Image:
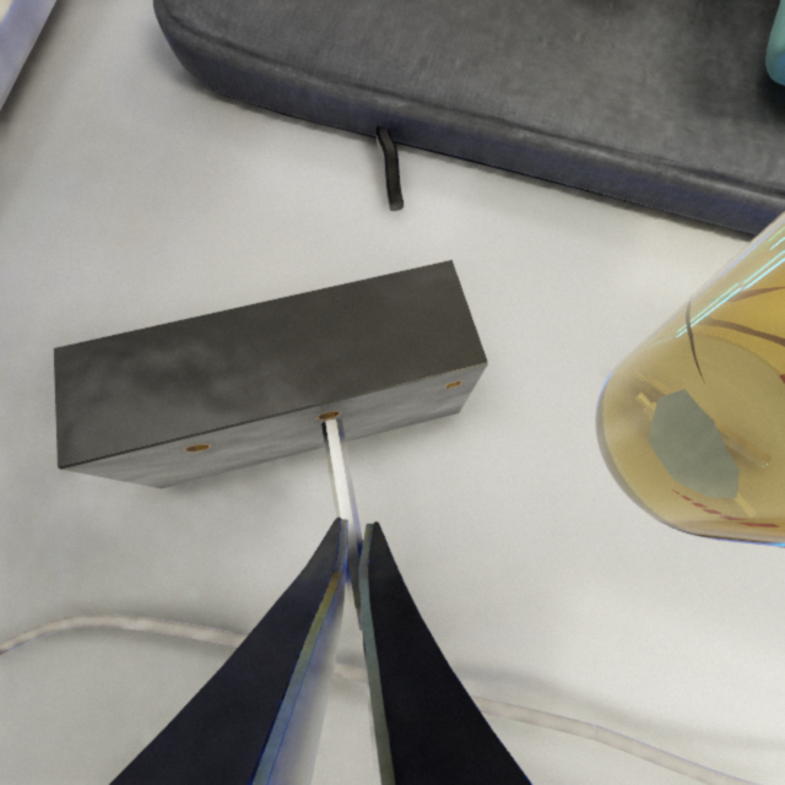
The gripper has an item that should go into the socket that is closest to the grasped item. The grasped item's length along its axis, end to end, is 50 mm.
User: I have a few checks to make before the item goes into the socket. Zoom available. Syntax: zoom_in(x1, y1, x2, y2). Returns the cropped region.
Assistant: zoom_in(230, 340, 420, 530)
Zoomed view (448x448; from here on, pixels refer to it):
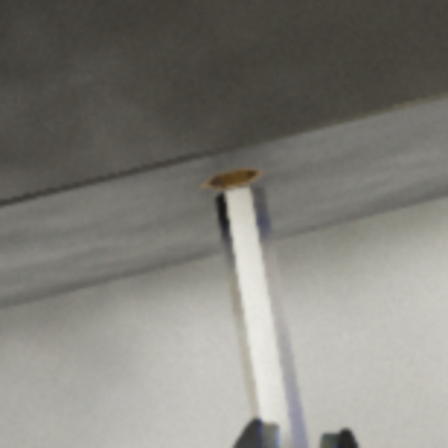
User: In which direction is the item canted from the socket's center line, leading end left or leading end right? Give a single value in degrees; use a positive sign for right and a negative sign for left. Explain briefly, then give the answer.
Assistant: Leading end at [239, 192]
20 mm back along its center line: [269, 372]
If it were straight, that would be at [280, 370]
The difference has a component of 11.0 px left
At about 9.6 px/mm, that's 11.0 / 9.6 = 1.1 mm
Its back end leans asin(1.1 / 20) = 3° that way, so its leading end points right
Answer: 3
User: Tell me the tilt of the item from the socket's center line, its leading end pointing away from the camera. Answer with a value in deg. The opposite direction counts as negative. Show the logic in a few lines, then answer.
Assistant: If it were straight, the item would be seen about 75° from end-on
It's seen about 75° from end-on
Its back end leans 75 - 75 = 0°
Answer: 0
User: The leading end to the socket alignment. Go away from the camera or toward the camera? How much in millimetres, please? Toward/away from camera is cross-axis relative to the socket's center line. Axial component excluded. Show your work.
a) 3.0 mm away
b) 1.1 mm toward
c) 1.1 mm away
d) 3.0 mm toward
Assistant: Leading end at [239, 192], socket at [232, 178]
Gap along the axis ≈ 2.6 mm
Pushed straight in, it lands at [234, 170]
Its miss has a component of 7.4 px toward the camera
Scale that way ≈ 2.45 px/mm
Offset = 7.4 / 2.45 = 3.0 mm
Answer: a
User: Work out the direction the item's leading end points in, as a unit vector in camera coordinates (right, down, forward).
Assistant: [-0.20, -0.93, 0.30]
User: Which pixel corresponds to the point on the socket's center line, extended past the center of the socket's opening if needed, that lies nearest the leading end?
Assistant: [237, 200]
